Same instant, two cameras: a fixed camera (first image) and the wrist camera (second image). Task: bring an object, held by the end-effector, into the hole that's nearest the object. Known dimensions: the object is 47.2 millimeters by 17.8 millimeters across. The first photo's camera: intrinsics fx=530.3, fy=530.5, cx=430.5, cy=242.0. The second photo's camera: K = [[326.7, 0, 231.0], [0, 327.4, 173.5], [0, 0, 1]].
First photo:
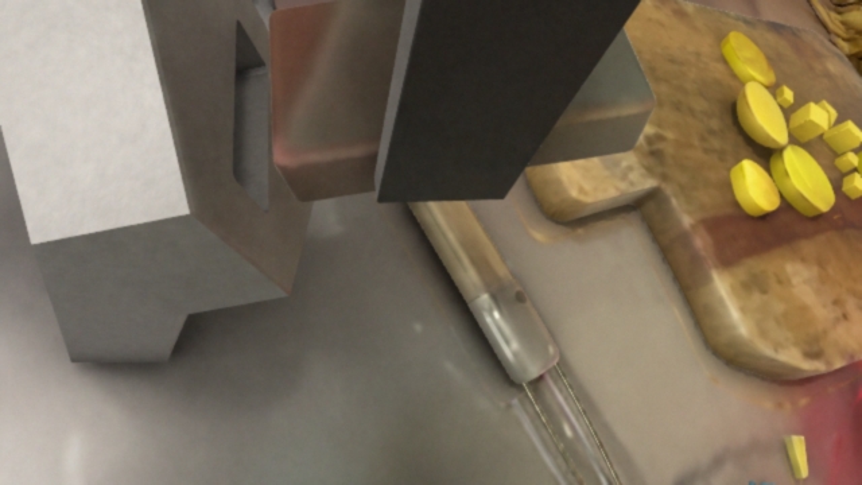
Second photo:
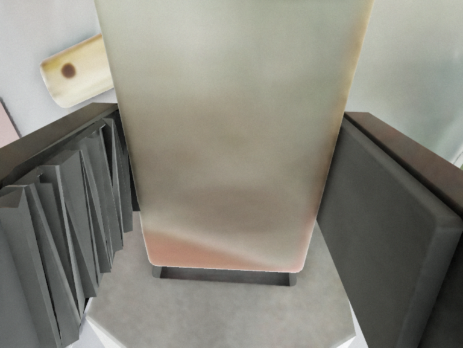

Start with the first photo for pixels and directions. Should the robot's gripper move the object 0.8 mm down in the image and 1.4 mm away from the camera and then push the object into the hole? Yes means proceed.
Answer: No. Tilt the object's tail end 2.6° up in the image and 3.2° towards the camera, pivoting on its leading end. Then make that move, and guide it straight in.
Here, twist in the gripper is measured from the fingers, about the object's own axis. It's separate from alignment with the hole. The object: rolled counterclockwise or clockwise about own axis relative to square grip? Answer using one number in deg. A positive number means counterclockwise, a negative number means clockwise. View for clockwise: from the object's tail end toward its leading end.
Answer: -1.6
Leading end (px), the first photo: (279, 105)
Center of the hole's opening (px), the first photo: (252, 114)
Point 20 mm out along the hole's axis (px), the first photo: (330, 98)
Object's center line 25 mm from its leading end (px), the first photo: (381, 89)
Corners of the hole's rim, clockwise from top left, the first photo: (236, 15), (267, 67), (268, 216), (232, 176)
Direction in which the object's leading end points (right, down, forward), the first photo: [-0.99, 0.15, 0.00]
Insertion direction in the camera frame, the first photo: [-0.98, 0.18, 0.07]
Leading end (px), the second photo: (225, 248)
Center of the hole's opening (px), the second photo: (224, 257)
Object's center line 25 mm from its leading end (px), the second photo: (226, 191)
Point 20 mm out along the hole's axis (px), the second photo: (225, 220)
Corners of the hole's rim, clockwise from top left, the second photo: (161, 231), (292, 238), (297, 286), (149, 277)
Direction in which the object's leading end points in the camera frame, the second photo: [-0.02, 0.78, 0.63]
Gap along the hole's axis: 7.7 mm
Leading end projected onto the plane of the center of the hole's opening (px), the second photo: (225, 261)
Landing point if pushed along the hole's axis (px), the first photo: (249, 111)
